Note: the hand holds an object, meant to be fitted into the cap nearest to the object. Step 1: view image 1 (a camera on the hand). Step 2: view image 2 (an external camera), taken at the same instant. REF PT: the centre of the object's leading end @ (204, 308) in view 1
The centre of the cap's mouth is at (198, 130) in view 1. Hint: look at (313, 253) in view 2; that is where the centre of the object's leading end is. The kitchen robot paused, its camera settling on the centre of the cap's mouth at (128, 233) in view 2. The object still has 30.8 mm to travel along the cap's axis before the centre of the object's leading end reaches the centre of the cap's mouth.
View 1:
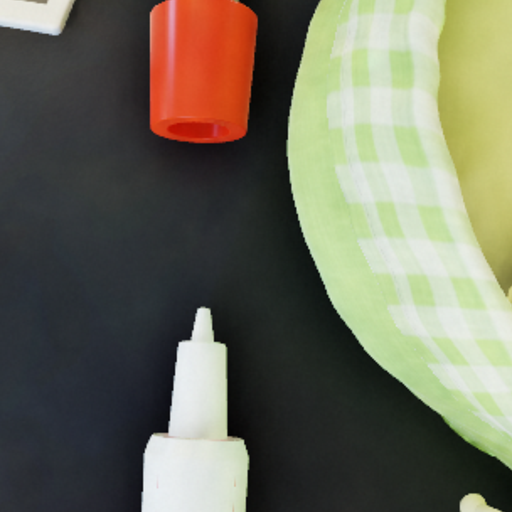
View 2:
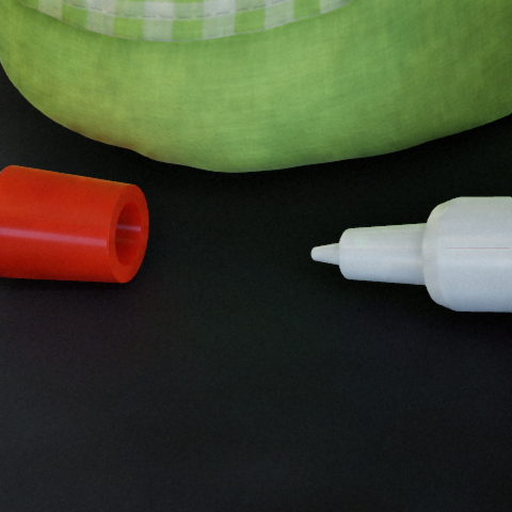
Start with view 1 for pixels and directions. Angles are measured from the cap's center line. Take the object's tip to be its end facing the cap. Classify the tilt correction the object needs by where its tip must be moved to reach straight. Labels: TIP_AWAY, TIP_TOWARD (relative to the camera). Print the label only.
TIP_TOWARD
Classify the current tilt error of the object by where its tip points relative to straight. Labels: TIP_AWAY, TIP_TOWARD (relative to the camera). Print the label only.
TIP_AWAY
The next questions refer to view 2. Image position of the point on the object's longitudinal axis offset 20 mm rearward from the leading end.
(428, 254)
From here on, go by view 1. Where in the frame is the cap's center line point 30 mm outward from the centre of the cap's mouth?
(190, 302)
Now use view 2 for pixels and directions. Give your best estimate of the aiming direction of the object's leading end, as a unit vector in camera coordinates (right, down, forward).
[-0.86, -0.02, 0.51]
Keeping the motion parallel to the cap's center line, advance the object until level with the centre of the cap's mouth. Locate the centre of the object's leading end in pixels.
(137, 235)
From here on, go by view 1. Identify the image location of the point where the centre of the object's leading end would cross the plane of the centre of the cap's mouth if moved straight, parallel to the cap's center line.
(212, 135)
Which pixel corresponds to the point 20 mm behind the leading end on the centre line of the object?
(198, 424)
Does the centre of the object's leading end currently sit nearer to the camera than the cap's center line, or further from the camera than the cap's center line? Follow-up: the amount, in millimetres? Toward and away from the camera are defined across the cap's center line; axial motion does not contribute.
2.3 mm further
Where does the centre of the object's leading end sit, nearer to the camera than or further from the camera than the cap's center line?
Further
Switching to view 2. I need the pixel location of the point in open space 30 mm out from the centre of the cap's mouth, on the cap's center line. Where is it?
(300, 251)
